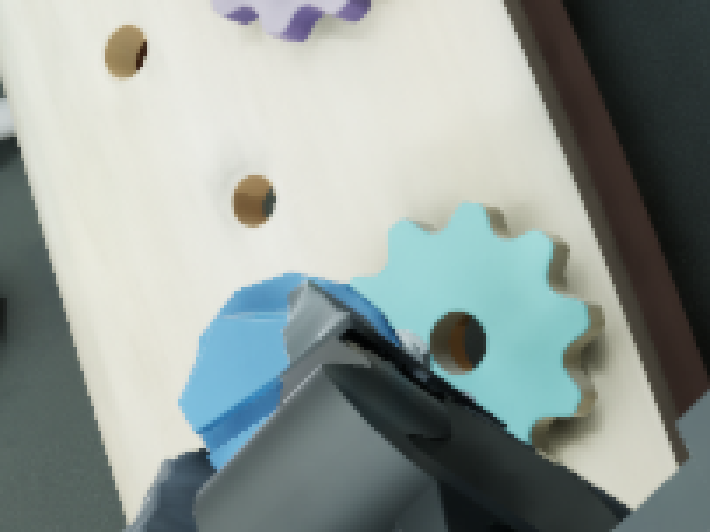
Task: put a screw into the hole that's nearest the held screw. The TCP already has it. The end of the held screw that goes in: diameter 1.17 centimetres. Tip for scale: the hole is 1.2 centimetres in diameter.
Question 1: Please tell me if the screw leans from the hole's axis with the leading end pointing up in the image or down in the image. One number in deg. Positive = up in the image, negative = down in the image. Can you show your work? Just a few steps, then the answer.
Leading end at x=403, y=359
50 mm back along its center line: x=284, y=394
If it were straight, that would be at x=242, y=362
The difference has a component of 31.8 px down in the image
At about 6.91 px/mm, that's 31.8 / 6.91 = 4.6 mm
Its tail end leans asin(4.6 / 50) = 5° that way, so its leading end points up in the image
So: 5

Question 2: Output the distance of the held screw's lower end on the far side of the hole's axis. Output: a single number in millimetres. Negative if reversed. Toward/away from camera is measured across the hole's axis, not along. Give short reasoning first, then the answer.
Leading end at x=403, y=359, hole at x=457, y=342
Gap along the axis ≈ 16.2 mm
Pushed straight in, it lands at x=443, y=359
Its miss has a component of 13.8 px farther from the camera
Scale that way ≈ 4.77 px/mm
Offset = 13.8 / 4.77 = 2.9 mm
So: 2.9

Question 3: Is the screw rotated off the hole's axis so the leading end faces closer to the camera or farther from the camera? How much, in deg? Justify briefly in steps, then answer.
If it were straight, the screw would be seen about 28° from end-on
It's seen about 21° from end-on
Its tail end leans 28 - 21 = 7° closer to the camera, so its leading end points farther from the camera
So: 7° farther

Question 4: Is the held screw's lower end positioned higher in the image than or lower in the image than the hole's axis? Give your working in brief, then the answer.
Leading end at x=403, y=359, hole at x=457, y=342
Gap along the axis ≈ 16.2 mm
Pushed straight in, it lands at x=443, y=359
Its miss has a component of 16.5 px down in the image
Scale that way ≈ 5.32 px/mm
Offset = 16.5 / 5.32 = 3.1 mm
So: Lower
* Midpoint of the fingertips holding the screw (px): x=280, y=394
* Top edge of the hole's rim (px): x=457, y=310
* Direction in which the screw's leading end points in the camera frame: [0.41, -0.14, 0.90]
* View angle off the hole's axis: 26°
